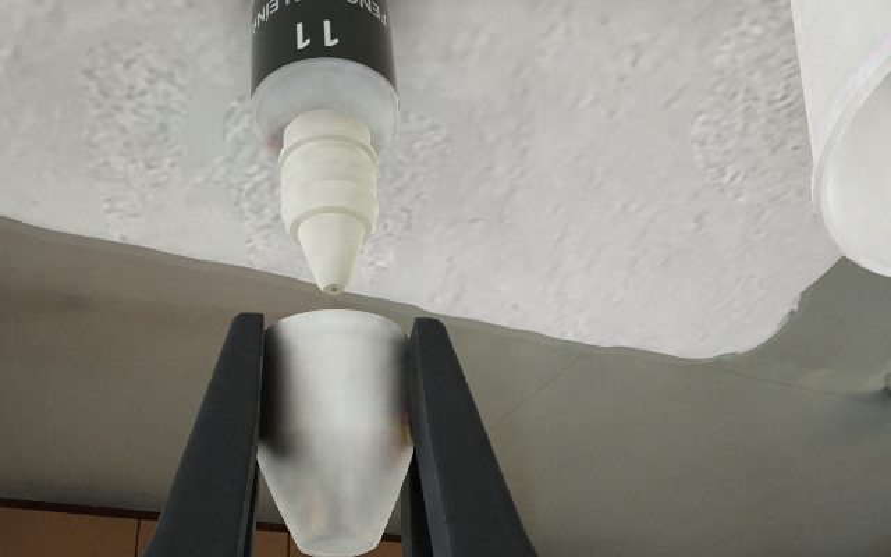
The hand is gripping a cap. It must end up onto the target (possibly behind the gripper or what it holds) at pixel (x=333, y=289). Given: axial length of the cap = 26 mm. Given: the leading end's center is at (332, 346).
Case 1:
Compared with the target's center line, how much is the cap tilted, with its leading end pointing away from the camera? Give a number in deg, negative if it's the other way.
-1
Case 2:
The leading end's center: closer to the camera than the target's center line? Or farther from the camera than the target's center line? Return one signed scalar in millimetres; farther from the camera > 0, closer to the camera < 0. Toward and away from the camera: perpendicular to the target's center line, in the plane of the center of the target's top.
-2.4
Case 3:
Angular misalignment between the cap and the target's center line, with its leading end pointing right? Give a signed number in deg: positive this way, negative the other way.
-1
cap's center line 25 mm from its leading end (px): (338, 542)
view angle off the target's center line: 58°
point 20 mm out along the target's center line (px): (334, 428)
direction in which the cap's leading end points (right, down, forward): [-0.08, -0.85, 0.52]
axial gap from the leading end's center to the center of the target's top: 9.8 mm
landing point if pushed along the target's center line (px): (332, 280)
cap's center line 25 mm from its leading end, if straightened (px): (334, 541)
